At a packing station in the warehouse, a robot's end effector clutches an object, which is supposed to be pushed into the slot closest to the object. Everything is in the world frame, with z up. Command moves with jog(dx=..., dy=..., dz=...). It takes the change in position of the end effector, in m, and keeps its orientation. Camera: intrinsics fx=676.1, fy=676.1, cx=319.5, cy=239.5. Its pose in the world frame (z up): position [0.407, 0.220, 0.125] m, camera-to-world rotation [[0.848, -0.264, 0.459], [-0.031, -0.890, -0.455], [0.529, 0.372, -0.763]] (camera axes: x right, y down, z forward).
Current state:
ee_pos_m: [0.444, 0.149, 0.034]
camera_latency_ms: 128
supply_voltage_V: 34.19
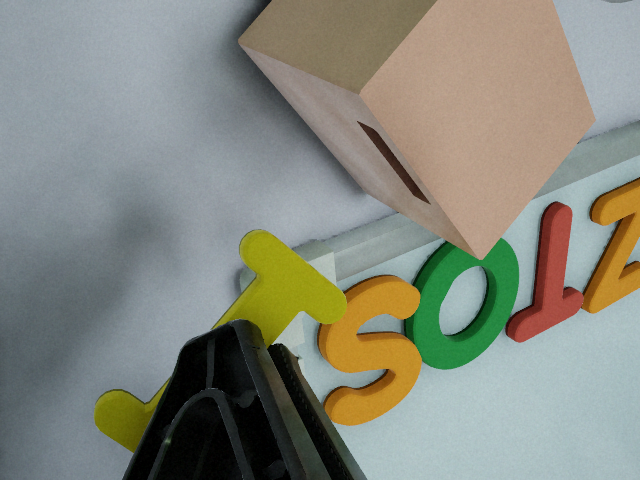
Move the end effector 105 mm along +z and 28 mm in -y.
jog(dx=0.000, dy=-0.028, dz=0.105)

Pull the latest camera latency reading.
128 ms
